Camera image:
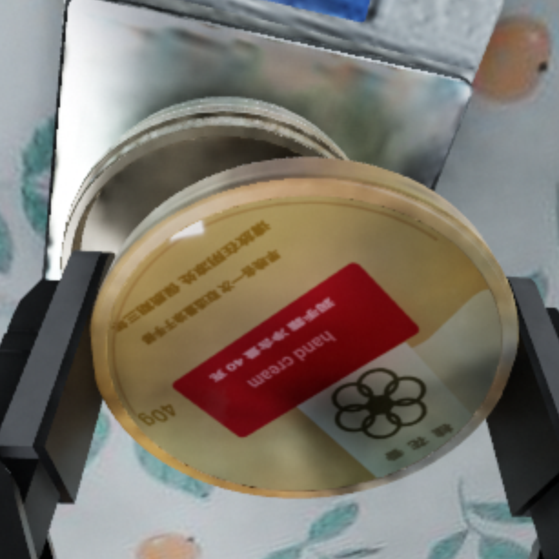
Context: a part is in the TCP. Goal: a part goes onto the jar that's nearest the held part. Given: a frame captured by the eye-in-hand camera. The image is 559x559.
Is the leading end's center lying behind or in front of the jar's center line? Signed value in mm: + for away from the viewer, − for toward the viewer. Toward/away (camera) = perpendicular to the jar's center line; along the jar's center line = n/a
-0.4

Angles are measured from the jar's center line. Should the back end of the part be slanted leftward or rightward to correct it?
It should be slanted rightward.

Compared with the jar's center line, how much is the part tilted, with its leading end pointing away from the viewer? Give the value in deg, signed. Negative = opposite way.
-3

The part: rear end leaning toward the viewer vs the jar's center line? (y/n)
No

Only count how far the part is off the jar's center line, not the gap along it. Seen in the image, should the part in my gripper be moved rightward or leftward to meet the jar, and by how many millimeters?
Leftward, 14.7 mm

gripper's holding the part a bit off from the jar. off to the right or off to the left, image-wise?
to the right

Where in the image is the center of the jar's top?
[227, 279]

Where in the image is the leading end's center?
[304, 339]

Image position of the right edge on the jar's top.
[385, 266]

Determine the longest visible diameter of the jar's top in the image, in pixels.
325

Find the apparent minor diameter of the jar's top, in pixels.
274

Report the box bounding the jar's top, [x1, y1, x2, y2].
[58, 124, 383, 400]

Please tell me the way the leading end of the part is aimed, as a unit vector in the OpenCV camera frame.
[-0.03, -0.47, 0.88]

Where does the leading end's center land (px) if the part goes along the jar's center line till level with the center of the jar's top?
[292, 272]
